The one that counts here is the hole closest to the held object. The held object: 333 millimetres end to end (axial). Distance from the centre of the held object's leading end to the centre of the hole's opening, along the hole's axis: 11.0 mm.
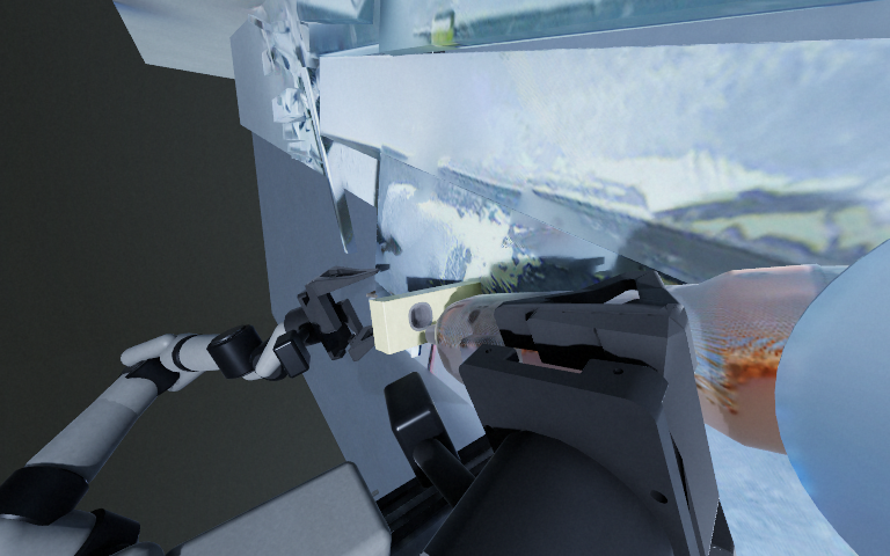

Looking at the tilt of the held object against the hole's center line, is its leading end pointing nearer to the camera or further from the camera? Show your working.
If it were straight, the held object would be seen about 36° from end-on
It's seen about 41° from end-on
Its rear end leans 41 - 36 = 5° further from the camera, so its leading end points nearer to the camera
Answer: Nearer
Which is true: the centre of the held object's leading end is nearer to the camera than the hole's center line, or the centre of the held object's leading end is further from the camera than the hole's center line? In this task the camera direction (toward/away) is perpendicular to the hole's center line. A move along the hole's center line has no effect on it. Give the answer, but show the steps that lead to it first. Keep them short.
Leading end at (432, 334), hole at (420, 316)
Gap along the axis ≈ 11.0 mm
Pushed straight in, it lands at (425, 332)
Its miss has a component of 8.0 px further from the camera
Scale that way ≈ 0.91 px/mm
Offset = 8.0 / 0.91 = 8.8 mm
Answer: Further
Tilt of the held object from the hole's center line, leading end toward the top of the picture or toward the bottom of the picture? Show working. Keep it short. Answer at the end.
Leading end at (432, 334)
50 mm back along its center line: (474, 336)
If it were straight, that would be at (469, 343)
The difference has a component of 8.0 px toward the top of the picture
At about 1.32 px/mm, that's 8.0 / 1.32 = 6.1 mm
Its rear end leans asin(6.1 / 50) = 7° that way, so its leading end points toward the bottom of the picture
Answer: Down
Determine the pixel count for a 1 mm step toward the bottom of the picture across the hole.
1.1
